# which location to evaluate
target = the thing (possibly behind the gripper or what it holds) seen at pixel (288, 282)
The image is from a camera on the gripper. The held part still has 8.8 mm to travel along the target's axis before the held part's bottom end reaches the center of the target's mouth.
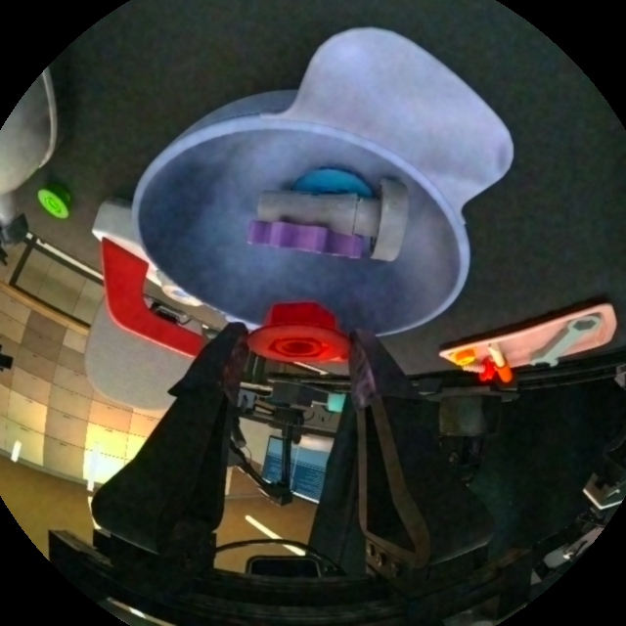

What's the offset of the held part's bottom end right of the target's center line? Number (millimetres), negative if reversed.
7
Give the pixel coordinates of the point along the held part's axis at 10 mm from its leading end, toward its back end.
[298, 342]
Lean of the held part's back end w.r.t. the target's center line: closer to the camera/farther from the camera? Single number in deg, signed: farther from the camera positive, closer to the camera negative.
-7
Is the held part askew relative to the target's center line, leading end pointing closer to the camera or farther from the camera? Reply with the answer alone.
farther
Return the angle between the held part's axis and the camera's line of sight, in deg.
64
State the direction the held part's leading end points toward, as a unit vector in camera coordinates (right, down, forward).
[0.01, -0.89, 0.46]
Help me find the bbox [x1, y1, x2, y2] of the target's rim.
[140, 132, 458, 335]
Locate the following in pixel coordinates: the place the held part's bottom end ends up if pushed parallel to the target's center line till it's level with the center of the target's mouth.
[303, 296]
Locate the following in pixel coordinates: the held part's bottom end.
[299, 317]
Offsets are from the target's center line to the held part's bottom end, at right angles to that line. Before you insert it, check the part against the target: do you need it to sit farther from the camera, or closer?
Closer
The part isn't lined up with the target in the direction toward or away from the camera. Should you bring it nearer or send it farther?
Nearer
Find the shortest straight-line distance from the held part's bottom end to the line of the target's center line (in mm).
11
